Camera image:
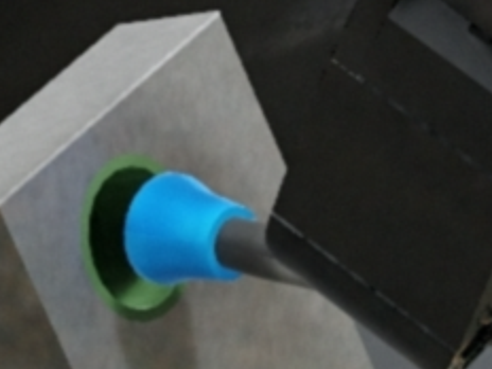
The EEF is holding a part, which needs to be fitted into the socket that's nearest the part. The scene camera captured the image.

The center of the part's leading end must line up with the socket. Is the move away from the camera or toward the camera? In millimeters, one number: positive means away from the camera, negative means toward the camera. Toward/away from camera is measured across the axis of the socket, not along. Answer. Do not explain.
1.1
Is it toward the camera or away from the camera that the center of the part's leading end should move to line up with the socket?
Away
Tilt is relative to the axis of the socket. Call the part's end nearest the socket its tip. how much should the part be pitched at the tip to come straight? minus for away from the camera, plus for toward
+4°
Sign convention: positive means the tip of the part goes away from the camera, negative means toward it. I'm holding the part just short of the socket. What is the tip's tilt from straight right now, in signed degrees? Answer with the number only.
4
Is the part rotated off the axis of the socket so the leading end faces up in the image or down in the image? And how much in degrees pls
13 degrees up
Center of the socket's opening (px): [137, 237]
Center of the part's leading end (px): [158, 226]
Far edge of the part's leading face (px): [198, 223]
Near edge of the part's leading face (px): [118, 229]
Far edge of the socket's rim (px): [185, 232]
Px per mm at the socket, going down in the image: 7.7
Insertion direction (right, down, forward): [-0.75, 0.08, 0.66]
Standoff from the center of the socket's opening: 4.9 mm
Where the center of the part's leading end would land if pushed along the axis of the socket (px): [130, 229]
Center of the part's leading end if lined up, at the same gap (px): [165, 234]
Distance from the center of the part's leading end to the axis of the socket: 1.6 mm
